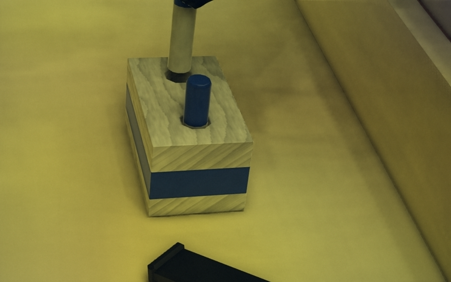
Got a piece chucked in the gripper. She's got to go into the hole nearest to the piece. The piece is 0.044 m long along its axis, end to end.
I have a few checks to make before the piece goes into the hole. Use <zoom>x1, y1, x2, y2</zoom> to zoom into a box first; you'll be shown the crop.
<zoom>110, 0, 240, 130</zoom>
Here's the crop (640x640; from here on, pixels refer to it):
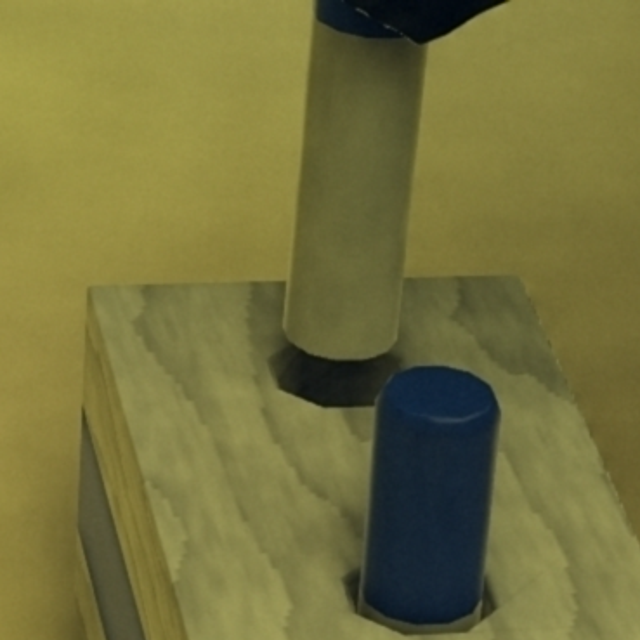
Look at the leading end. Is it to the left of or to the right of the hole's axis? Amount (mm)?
left, 0.3 mm
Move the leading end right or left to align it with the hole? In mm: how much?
right, 0.3 mm
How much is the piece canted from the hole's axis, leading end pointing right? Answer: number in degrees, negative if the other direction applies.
-1
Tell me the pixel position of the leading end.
(339, 336)
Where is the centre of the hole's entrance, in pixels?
(340, 371)
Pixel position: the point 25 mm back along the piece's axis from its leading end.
(368, 40)
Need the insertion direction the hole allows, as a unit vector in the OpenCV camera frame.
[-0.10, 0.82, 0.56]
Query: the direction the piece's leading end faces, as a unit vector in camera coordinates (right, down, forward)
[-0.12, 0.86, 0.50]
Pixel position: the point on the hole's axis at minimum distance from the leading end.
(342, 339)
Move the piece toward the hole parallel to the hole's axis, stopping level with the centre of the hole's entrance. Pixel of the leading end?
(336, 368)
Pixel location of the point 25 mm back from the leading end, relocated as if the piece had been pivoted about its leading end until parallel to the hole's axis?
(362, 48)
